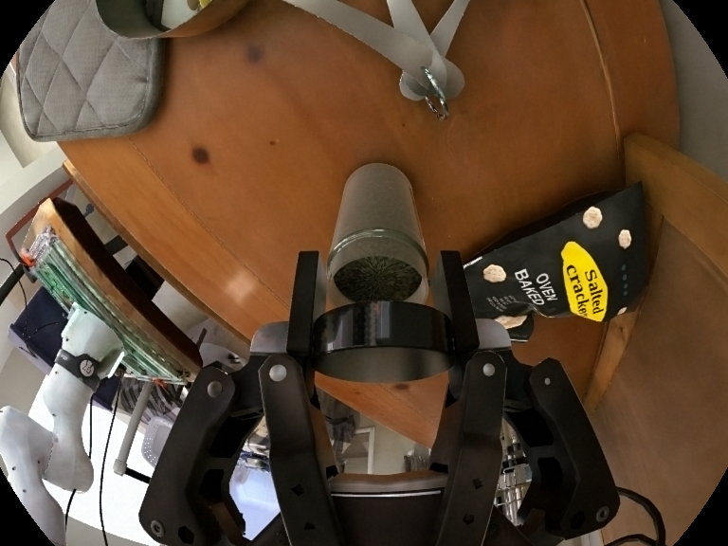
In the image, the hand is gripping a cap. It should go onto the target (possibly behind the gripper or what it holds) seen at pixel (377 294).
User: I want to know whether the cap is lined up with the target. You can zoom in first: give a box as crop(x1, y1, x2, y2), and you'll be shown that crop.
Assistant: crop(240, 180, 500, 440)
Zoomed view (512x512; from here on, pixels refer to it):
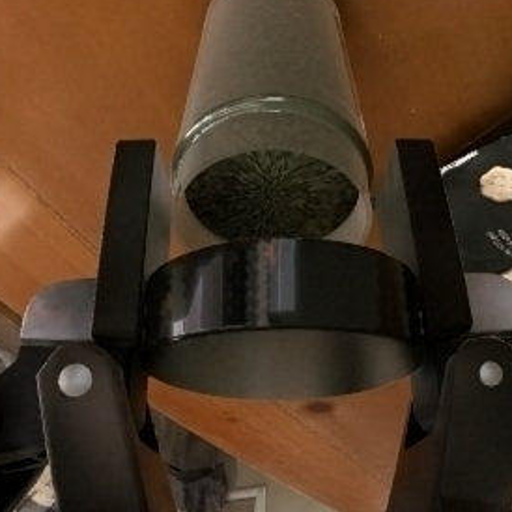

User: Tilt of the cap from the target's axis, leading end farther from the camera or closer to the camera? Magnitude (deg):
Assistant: 15 degrees closer

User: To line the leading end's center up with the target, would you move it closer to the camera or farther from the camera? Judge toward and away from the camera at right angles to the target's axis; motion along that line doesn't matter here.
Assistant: farther

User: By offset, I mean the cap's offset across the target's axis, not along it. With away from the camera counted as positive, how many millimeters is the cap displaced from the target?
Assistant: -5.4 mm
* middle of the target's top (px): [271, 224]
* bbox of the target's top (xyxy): [170, 145, 372, 286]
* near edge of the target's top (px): [270, 143]
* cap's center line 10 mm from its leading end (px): [282, 358]
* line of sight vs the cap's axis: 68 degrees
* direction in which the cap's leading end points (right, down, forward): [0.02, -0.83, 0.56]
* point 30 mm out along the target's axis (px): [269, 356]

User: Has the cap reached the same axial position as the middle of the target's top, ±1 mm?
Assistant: no
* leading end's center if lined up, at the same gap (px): [270, 318]
